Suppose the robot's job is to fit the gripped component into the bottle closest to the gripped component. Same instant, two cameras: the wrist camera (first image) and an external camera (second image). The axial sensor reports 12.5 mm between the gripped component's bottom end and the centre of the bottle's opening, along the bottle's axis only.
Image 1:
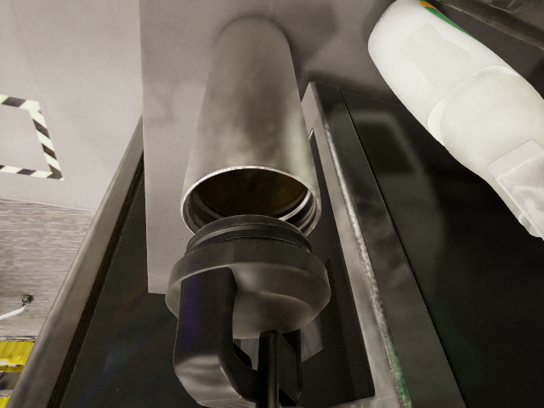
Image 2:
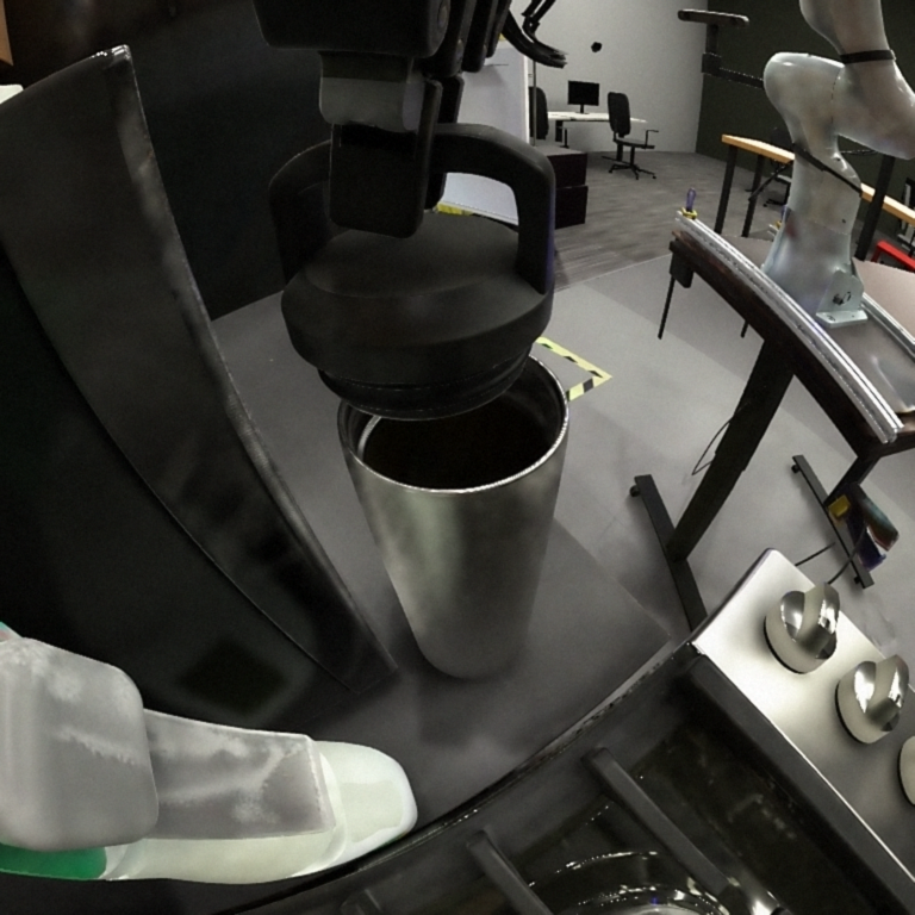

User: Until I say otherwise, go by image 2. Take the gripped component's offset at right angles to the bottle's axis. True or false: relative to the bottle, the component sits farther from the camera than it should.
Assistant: True
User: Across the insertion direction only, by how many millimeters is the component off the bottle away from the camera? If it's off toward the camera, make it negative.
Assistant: +9 mm
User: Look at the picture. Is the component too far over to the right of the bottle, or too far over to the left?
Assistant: left
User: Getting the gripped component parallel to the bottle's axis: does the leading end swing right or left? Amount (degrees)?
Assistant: 0.6° right
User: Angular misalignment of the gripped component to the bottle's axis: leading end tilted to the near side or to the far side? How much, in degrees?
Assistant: 1.1° to the far side
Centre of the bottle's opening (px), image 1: (251, 217)
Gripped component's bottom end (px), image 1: (250, 249)
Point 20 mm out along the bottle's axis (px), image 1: (251, 250)
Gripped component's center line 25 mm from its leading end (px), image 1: (249, 294)
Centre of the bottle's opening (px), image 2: (452, 400)
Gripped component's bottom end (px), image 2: (424, 354)
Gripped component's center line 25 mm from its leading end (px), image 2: (416, 283)
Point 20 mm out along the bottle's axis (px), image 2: (448, 348)
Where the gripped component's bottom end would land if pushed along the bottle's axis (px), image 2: (428, 385)
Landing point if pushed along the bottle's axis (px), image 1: (250, 230)
